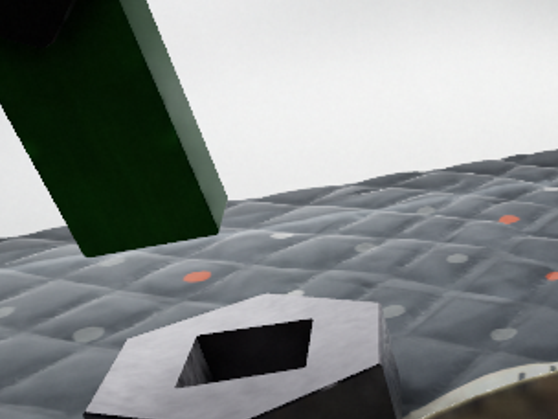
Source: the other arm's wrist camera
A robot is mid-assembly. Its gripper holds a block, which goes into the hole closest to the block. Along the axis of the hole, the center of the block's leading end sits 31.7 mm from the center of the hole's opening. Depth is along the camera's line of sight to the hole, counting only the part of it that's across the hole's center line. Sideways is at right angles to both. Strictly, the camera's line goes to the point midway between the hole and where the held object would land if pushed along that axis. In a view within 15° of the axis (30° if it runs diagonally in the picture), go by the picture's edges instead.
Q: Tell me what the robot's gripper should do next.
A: Tilt the block's tail end 3 degrees to the right, pivoting on its bottom. Roll it 3 degrees clockwise, as seen from its tail end. Shift the block 8 mm to the right and 13 mm toward the viewer. Then slide it straight in.
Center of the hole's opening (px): [249, 350]
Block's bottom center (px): [162, 227]
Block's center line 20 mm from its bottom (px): [123, 145]
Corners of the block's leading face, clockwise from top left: [109, 219], [229, 199], [220, 235], [84, 260]
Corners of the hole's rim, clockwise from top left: [196, 335], [313, 318], [305, 367], [173, 389]
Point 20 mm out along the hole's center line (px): [222, 280]
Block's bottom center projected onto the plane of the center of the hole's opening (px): [208, 340]
